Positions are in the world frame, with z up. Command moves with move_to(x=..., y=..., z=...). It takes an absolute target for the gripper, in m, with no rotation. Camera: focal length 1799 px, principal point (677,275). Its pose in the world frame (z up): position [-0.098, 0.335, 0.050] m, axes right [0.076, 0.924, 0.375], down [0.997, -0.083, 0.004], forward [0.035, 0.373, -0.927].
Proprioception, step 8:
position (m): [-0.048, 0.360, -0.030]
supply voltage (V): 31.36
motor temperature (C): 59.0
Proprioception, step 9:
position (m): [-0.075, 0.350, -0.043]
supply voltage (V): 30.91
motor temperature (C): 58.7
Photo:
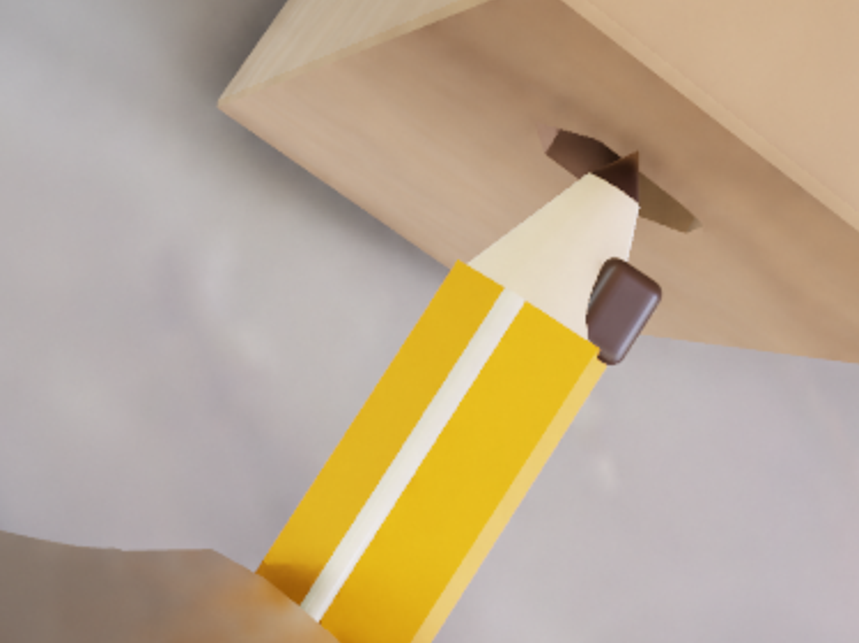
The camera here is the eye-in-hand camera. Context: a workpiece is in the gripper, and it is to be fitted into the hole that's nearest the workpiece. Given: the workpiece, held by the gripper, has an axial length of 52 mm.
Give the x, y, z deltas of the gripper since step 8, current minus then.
[-0.027, -0.010, -0.013]

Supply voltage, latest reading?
30.91 V

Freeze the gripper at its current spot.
move_to(x=-0.075, y=0.350, z=-0.043)
